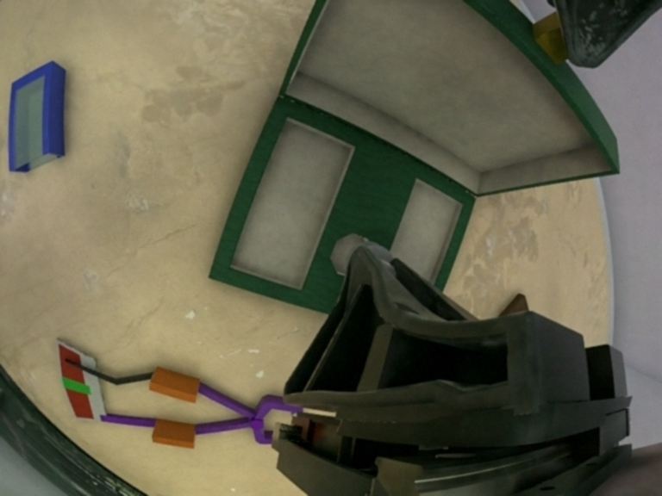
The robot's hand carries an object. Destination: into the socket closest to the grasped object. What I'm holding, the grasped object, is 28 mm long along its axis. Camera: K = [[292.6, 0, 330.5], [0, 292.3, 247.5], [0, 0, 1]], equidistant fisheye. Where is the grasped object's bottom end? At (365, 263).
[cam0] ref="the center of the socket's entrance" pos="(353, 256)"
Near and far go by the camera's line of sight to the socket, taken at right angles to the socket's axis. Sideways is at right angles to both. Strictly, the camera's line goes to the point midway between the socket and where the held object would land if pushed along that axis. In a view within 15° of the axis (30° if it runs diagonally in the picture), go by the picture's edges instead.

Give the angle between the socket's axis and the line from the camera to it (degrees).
22.8
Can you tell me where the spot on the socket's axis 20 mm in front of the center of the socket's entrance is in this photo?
(364, 262)
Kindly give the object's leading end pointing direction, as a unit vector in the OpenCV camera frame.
[-0.20, -0.22, 0.96]
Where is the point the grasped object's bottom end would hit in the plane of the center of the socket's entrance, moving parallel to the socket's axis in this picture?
(348, 253)
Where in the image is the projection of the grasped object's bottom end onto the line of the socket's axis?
(371, 266)
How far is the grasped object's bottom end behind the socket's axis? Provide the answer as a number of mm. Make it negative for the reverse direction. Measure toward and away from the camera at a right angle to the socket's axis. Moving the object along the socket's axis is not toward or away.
-3.9
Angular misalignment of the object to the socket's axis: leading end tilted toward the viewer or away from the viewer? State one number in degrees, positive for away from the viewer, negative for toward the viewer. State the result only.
1.8
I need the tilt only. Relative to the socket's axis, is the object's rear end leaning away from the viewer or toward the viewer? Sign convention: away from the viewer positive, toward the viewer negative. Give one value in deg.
-1.8
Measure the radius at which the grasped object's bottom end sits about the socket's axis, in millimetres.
3.9
